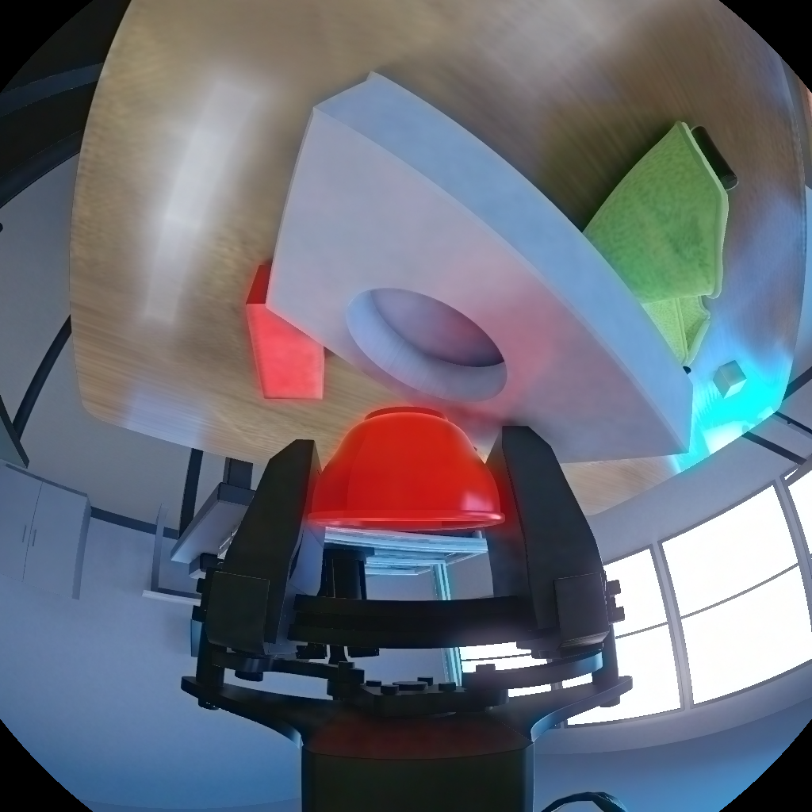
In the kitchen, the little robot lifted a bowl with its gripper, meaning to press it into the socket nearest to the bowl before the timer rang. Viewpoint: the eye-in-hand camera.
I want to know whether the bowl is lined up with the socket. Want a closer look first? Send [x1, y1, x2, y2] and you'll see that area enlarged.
[260, 220, 670, 630]
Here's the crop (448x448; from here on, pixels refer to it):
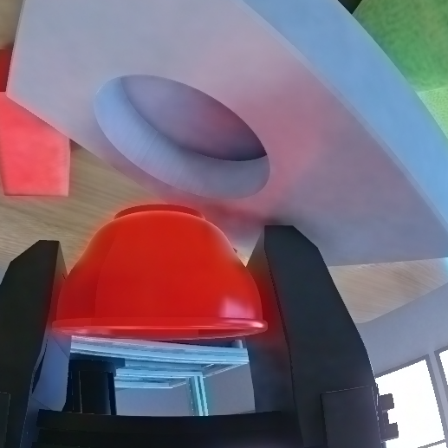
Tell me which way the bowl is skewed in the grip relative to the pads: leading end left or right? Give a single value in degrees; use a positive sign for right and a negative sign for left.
-1
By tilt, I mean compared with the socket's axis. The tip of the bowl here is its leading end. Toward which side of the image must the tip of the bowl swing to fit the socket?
Right
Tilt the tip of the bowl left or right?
Right
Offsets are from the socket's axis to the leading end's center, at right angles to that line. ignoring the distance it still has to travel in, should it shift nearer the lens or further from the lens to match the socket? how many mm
nearer the lens, 19.2 mm
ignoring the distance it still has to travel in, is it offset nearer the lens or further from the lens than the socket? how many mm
further from the lens, 19.2 mm
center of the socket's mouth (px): (177, 145)
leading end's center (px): (159, 221)
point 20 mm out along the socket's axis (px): (132, 230)
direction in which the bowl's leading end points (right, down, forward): [0.00, -0.92, 0.38]
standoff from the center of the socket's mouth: 9.7 mm
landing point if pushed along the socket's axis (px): (176, 188)
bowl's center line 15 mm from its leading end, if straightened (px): (130, 277)
